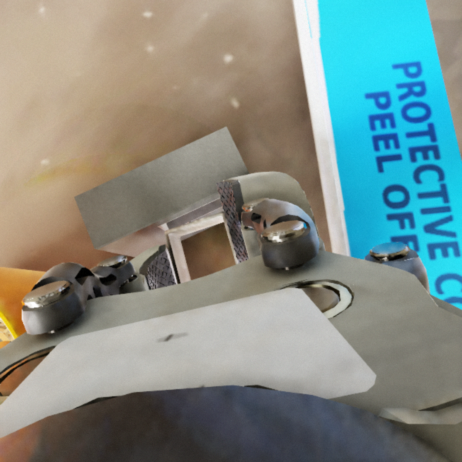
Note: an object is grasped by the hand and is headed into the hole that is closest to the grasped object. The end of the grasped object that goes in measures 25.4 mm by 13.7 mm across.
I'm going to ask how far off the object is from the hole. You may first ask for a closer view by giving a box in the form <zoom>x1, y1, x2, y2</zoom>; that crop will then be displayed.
<zoom>120, 160, 260, 300</zoom>
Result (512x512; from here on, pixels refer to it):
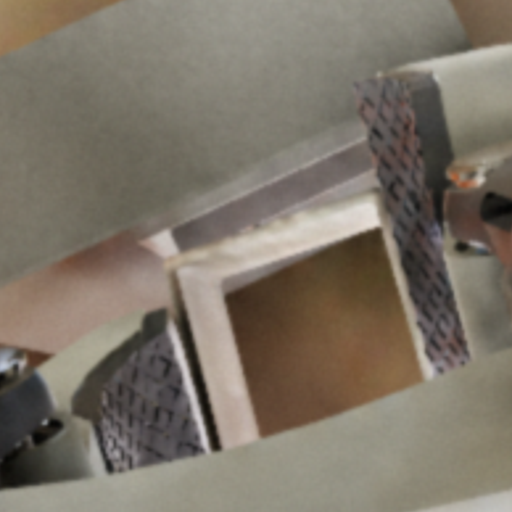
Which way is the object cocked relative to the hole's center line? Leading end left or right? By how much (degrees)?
Right, 8 degrees
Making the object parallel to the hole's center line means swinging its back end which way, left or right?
Right
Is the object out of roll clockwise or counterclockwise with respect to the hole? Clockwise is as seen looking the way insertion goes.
Counterclockwise
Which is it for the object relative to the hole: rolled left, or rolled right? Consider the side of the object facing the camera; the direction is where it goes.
Left
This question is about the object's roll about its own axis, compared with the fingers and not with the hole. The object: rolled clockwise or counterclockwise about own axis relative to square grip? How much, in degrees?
Counterclockwise, 10 degrees
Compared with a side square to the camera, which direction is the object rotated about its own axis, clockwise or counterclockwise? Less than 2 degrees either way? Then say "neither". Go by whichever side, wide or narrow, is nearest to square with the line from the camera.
Counterclockwise
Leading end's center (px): x=288, y=230
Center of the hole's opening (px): x=274, y=198
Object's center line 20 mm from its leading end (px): x=338, y=405
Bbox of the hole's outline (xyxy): [148, 133, 389, 258]
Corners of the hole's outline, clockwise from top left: x=148, y=239, x=377, y=133, x=389, y=162, x=181, y=258
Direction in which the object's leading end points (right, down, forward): [-0.28, -0.94, 0.17]
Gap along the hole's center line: 4.0 mm
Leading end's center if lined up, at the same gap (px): x=289, y=230
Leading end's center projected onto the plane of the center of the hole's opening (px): x=274, y=198
